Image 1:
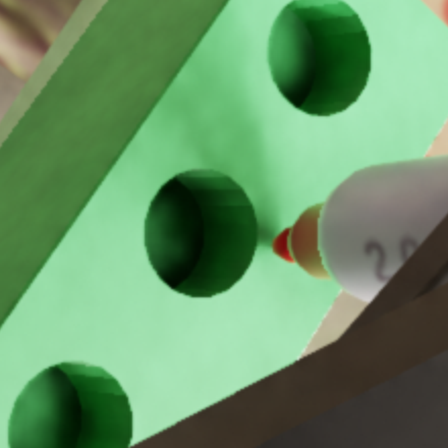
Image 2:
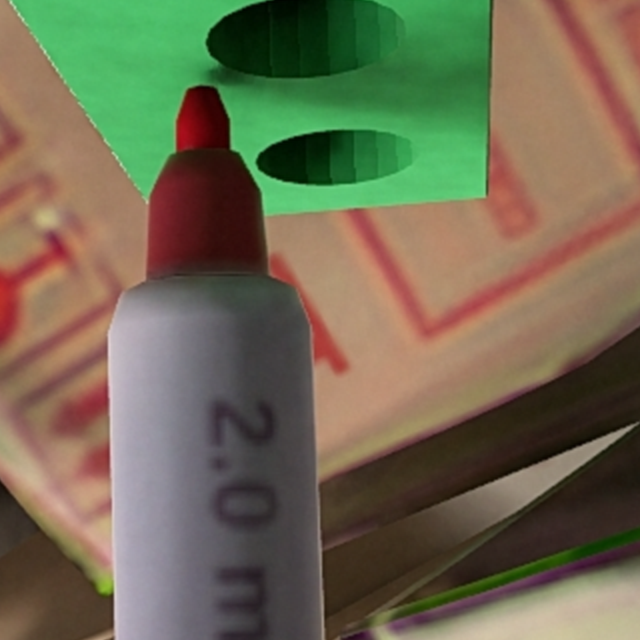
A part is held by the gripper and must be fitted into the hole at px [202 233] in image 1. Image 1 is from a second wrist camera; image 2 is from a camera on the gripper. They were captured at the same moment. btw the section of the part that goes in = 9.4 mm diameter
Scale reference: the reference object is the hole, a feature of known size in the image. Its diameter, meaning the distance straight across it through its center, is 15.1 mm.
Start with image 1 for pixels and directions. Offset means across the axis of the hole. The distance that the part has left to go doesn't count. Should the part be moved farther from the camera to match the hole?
No
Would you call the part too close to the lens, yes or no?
No
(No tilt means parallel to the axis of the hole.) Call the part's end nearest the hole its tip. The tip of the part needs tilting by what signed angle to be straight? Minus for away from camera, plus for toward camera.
-3.5°
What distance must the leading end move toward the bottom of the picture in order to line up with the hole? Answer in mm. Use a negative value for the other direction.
-2
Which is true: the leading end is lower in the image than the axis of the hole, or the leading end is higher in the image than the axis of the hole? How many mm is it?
2 mm lower
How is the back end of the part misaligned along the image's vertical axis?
Tilted up
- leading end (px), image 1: [278, 246]
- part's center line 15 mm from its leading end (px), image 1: [355, 238]
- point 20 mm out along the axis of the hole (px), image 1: [295, 233]
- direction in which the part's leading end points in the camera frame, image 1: [-0.71, 0.09, 0.70]
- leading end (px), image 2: [201, 84]
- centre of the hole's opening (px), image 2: [305, 38]
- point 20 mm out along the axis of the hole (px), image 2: [315, 292]
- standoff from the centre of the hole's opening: 1 mm
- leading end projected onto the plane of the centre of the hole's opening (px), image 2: [201, 74]
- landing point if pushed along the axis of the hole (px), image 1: [274, 246]
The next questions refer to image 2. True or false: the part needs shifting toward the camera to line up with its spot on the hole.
True
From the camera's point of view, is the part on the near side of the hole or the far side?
The far side.
